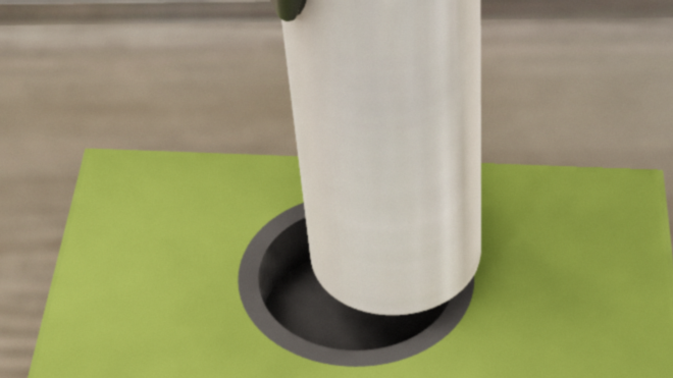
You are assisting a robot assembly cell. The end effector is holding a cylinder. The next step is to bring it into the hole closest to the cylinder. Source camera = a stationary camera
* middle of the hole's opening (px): (356, 275)
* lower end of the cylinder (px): (395, 251)
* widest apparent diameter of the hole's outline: 195 px
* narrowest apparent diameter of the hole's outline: 143 px
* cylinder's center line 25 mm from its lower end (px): (389, 144)
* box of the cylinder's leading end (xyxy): [310, 191, 480, 315]
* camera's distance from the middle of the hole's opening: 27.1 cm
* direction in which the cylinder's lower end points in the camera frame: [0.04, 0.66, 0.75]
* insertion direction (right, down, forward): [-0.02, 0.67, 0.74]
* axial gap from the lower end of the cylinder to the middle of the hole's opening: 4.4 mm
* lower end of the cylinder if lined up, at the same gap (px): (356, 258)
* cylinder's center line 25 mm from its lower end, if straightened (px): (398, 142)
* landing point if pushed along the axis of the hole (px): (395, 268)
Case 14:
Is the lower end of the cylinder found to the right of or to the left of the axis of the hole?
right
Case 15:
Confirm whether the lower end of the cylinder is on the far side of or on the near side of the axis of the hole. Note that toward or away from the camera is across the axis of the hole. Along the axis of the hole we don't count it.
far side
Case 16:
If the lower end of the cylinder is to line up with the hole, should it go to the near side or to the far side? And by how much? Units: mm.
1.7 mm to the near side
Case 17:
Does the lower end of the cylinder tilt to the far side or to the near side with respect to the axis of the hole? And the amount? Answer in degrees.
0.8° to the far side
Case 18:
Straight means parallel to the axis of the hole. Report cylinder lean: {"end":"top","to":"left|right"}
{"end":"top","to":"left"}
